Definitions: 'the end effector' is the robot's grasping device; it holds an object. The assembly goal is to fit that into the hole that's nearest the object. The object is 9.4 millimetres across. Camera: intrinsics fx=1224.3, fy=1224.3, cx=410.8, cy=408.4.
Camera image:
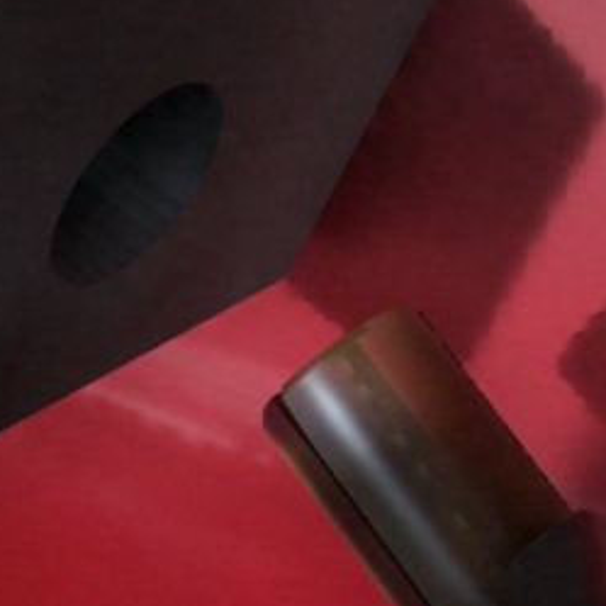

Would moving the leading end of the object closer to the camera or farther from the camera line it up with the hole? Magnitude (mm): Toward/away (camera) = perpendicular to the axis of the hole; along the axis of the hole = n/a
Closer, 3.7 mm
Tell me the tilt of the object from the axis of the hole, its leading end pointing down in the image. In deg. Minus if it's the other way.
-14.9
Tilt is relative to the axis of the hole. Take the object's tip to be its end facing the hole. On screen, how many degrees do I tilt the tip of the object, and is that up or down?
14.9°, down
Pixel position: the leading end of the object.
(336, 363)
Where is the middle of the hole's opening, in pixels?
(140, 188)
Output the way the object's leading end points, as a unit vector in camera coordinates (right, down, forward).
[-0.60, -0.79, 0.12]
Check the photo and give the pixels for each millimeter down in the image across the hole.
21.7
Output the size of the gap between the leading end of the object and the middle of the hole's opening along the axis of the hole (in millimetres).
11.6 mm
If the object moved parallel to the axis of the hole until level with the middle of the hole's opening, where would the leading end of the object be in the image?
(155, 220)
